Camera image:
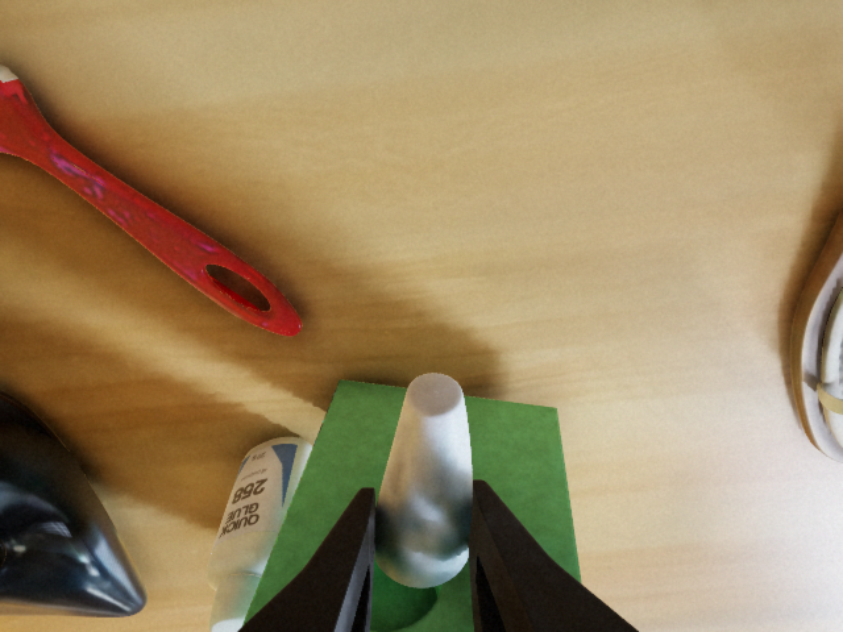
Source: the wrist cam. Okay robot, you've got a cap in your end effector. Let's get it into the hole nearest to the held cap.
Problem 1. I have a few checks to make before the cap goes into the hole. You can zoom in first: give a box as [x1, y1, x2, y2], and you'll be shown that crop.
[170, 112, 690, 632]
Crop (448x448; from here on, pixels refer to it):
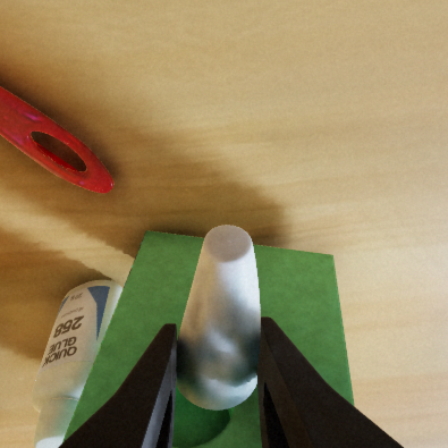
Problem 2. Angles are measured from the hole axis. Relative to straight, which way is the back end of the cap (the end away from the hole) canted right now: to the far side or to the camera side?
Camera side
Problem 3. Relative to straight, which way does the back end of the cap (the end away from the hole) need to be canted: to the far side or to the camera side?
Far side
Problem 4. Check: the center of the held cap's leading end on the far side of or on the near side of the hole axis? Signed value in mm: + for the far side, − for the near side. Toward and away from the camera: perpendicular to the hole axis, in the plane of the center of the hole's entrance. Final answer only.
-0.9
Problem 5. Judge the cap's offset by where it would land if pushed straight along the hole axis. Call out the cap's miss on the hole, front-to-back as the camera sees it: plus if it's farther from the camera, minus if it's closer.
-0.9 mm
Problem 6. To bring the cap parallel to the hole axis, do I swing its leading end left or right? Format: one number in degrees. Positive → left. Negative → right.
1
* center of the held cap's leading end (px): (215, 367)
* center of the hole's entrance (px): (184, 397)
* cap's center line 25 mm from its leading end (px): (220, 323)
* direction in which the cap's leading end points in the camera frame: [-0.04, 0.71, 0.71]
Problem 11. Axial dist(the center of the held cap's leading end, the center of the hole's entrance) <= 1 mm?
no
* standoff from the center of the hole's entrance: 17.2 mm
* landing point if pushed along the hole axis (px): (211, 402)
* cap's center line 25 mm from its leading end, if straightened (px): (222, 305)
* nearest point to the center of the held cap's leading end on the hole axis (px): (186, 362)
